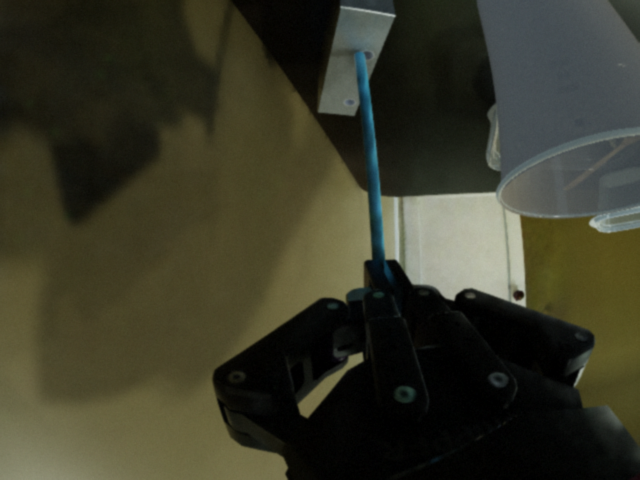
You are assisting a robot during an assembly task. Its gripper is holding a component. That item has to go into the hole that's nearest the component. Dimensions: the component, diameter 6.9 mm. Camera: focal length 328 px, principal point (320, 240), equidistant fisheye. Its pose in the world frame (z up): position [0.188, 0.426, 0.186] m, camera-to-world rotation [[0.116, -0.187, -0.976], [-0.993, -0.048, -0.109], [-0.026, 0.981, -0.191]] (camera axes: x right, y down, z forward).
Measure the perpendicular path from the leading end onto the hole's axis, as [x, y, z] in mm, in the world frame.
[-1.7, -5.4, 0.0]
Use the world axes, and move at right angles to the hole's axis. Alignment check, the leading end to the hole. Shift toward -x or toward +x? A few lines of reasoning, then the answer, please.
Move to the right ≈ 4.8 mm, along [0.26, -0.97, 0.00]
Move further from the camera ≈ 3.0 mm, along [-0.97, -0.26, 0.00]
x: 4.8 × 0.26 + 3.0 × -0.97 = -1.7 mm
Answer: -x
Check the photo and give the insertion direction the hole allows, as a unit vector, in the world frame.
[0.00, 0.00, -1.00]
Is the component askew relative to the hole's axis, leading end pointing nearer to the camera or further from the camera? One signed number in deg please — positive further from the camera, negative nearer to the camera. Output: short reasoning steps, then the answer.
Leading end at (359, 54)
50 mm back along its center line: (367, 120)
If it were straight, that would be at (361, 116)
The difference has a component of 4.1 px further from the camera
At about 0.9 px/mm, that's 4.1 / 0.9 = 4.6 mm
Its rear end leans asin(4.6 / 50) = 5° that way, so its leading end points nearer to the camera
Answer: -5
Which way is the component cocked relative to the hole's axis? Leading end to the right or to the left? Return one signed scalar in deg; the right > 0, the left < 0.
-3
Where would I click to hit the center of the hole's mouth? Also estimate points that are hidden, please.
(366, 55)
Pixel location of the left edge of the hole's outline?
(360, 55)
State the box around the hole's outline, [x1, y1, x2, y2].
[360, 51, 373, 59]
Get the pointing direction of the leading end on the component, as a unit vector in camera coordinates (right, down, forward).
[-0.04, -0.99, 0.11]
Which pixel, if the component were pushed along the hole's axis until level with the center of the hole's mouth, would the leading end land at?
(359, 52)
